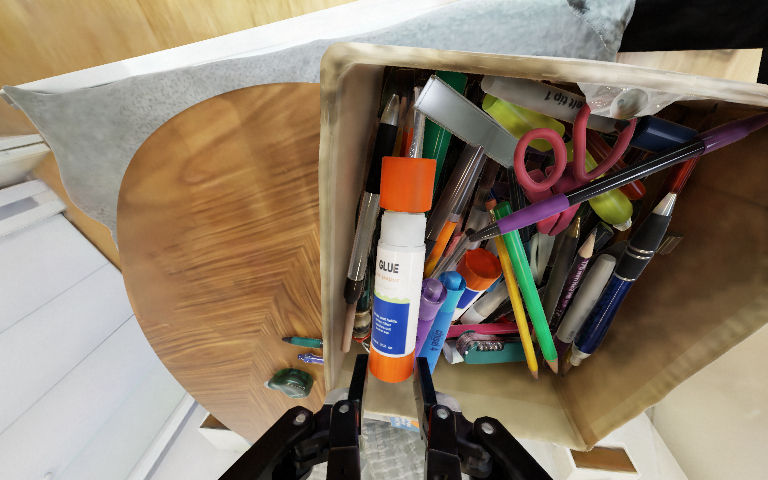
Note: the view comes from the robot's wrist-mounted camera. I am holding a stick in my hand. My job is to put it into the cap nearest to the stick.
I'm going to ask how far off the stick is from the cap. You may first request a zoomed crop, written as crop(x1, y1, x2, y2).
crop(320, 170, 500, 350)
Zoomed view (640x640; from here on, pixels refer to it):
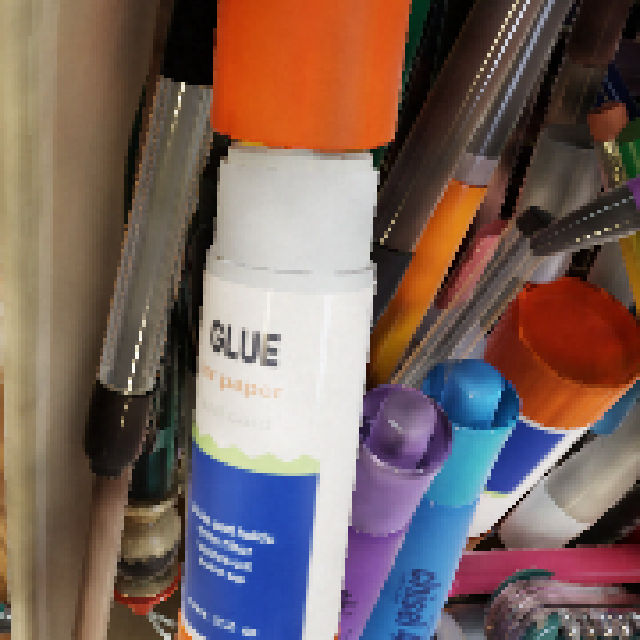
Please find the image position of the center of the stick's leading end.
(300,145)
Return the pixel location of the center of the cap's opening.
(301,131)
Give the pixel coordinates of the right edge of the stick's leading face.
(374,150)
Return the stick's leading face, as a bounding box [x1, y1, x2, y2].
[228, 139, 374, 151]
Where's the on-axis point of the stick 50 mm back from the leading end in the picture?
(276,455)
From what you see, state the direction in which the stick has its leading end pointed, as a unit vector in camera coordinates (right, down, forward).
[0.06, -0.98, -0.17]
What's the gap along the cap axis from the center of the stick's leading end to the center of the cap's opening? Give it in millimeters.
2.4 mm
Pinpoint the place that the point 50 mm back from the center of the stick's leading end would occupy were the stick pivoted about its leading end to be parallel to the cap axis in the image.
(277,437)
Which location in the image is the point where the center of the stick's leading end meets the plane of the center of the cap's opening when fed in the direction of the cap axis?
(301,129)
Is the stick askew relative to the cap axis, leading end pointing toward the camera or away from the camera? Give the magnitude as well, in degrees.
Away, 8 degrees
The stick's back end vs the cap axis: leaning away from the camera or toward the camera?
Toward
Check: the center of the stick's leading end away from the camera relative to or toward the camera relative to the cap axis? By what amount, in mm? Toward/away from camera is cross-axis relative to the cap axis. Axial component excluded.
Can't tell exactly from this view: somewhere between 8.0 mm toward and 5.0 mm away. I'd look again from closer, or from another side.
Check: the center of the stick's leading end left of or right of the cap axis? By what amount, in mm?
0.0 mm
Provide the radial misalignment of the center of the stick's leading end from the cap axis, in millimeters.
1.5 mm
